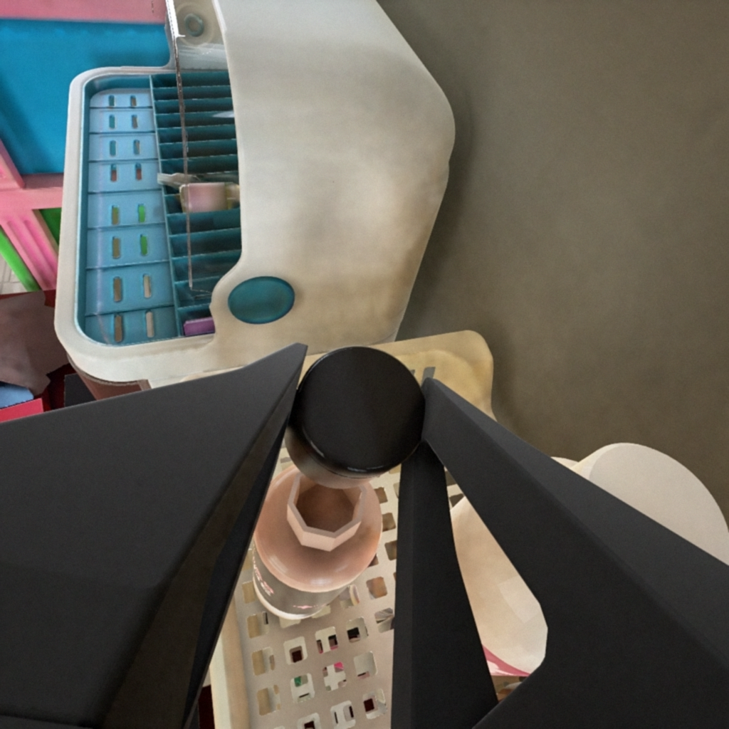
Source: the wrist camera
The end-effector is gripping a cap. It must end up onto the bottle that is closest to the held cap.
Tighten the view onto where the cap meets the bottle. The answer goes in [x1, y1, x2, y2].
[230, 350, 470, 590]
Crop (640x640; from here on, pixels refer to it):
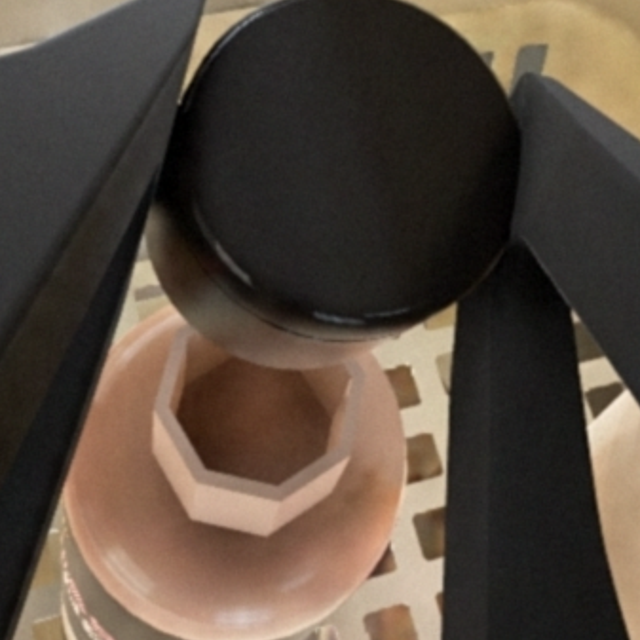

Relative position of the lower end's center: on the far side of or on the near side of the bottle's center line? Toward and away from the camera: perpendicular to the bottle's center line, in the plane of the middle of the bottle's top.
far side

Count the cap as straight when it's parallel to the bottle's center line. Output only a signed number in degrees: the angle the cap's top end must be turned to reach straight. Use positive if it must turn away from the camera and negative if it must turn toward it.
10

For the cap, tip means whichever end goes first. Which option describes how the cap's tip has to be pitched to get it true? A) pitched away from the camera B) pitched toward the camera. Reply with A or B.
B
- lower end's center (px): (297, 213)
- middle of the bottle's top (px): (262, 391)
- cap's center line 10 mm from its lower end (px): (319, 182)
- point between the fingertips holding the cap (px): (344, 94)
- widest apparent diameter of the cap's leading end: 304 px
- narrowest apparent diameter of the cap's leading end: 292 px
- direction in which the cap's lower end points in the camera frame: [-0.23, 0.38, 0.90]

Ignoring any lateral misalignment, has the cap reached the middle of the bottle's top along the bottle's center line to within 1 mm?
no
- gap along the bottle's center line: 26.6 mm
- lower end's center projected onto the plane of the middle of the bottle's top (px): (271, 322)
